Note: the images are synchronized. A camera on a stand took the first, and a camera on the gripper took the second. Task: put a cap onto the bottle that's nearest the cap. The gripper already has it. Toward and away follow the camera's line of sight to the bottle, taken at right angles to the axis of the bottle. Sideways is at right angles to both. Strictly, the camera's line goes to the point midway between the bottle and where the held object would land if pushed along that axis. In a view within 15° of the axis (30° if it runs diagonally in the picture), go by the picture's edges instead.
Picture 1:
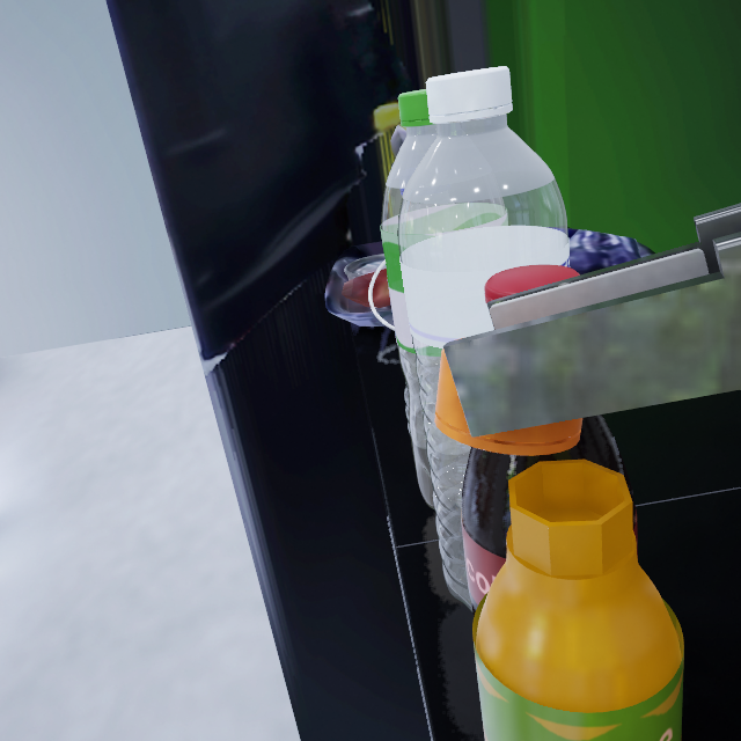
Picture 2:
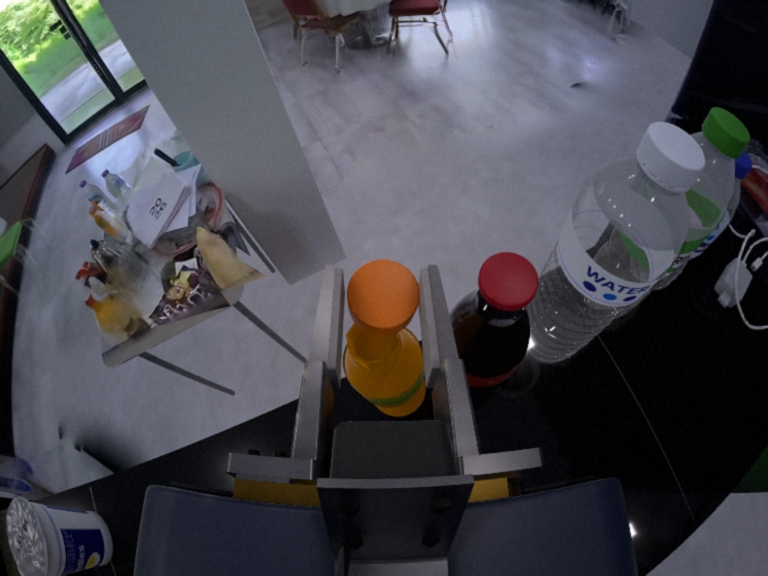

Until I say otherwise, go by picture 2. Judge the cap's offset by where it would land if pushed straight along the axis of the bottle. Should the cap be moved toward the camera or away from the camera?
toward the camera

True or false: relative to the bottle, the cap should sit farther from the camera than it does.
False

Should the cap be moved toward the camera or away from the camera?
toward the camera

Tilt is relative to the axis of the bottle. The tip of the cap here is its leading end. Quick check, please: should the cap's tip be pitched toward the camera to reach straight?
Yes

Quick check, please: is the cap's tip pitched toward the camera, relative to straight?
No

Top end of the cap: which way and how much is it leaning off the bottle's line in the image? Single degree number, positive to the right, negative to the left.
6°

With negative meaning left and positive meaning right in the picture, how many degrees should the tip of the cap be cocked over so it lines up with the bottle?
6°

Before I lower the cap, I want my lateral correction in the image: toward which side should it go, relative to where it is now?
The left.

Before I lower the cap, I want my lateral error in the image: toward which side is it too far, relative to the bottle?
The right.
